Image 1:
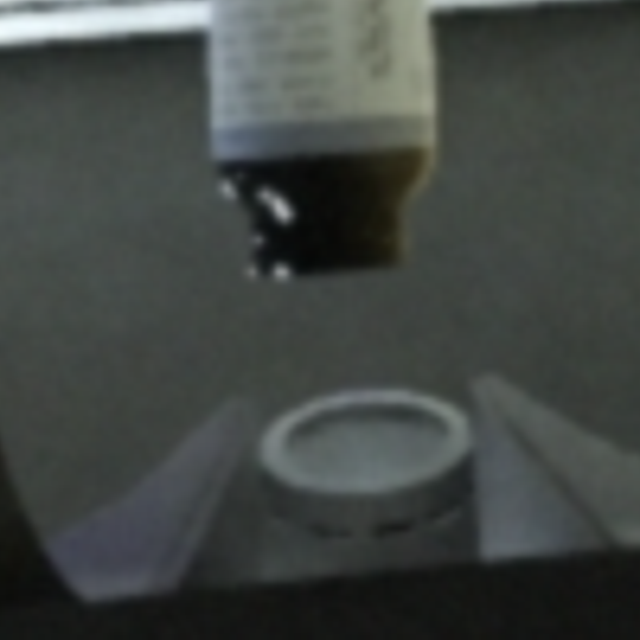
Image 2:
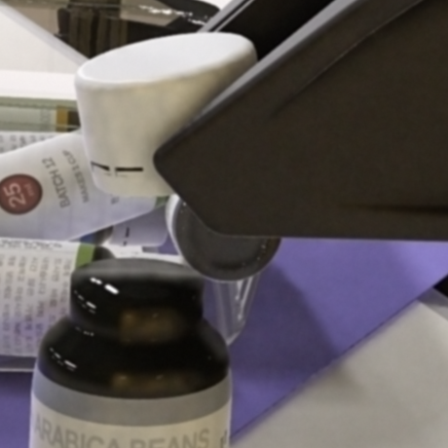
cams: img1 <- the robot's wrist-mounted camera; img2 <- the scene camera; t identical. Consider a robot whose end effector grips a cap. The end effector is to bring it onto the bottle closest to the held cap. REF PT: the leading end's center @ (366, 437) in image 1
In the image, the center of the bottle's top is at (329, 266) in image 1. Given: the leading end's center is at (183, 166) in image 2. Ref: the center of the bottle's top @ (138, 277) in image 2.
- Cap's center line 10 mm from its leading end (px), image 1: (372, 553)
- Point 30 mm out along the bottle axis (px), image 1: (344, 624)
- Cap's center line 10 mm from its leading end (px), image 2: (168, 84)
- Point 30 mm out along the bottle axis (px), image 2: (151, 31)
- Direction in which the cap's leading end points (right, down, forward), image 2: [0.15, 0.96, 0.25]
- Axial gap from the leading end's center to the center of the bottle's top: 14.6 mm
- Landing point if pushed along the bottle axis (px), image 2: (176, 285)
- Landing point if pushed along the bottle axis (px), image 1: (358, 267)
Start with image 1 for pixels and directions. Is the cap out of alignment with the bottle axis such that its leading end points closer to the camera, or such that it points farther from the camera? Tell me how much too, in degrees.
13 degrees closer
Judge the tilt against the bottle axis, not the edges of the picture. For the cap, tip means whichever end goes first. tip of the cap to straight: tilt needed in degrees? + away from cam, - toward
+13°
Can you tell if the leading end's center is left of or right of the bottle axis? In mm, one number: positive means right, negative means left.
2.9
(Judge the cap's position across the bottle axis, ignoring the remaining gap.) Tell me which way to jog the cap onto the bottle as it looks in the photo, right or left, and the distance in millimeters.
Left, 2.9 millimeters
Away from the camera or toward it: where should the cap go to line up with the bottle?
Away from it
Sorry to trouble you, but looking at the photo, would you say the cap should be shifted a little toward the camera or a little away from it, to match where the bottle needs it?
away
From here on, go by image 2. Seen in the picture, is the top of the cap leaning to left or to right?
left
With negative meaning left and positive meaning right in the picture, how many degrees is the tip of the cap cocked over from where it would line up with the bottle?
13°
